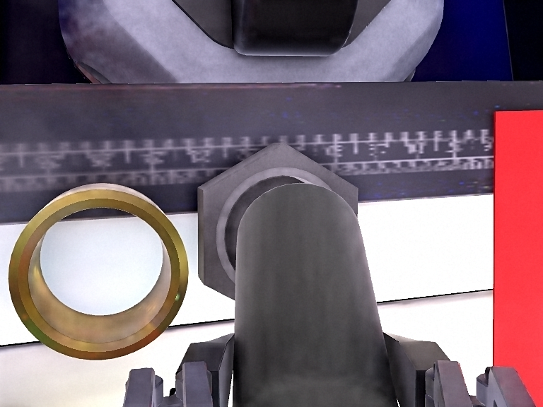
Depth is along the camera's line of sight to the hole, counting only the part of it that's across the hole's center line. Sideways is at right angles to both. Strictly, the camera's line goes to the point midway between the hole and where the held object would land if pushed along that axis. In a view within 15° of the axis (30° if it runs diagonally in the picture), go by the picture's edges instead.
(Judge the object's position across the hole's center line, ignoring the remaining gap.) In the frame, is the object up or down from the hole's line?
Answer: It's up from the line in the frame.
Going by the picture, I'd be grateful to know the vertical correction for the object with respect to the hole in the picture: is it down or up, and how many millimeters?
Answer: Down, 2.7 mm
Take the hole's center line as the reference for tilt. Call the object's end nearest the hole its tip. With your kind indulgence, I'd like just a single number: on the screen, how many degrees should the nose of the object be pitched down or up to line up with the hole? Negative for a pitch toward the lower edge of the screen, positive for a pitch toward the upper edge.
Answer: -26°
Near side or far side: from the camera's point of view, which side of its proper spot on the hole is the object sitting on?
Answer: Far side
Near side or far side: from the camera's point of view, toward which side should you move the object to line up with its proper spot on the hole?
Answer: Near side
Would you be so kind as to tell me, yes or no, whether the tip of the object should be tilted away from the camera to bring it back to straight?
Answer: No
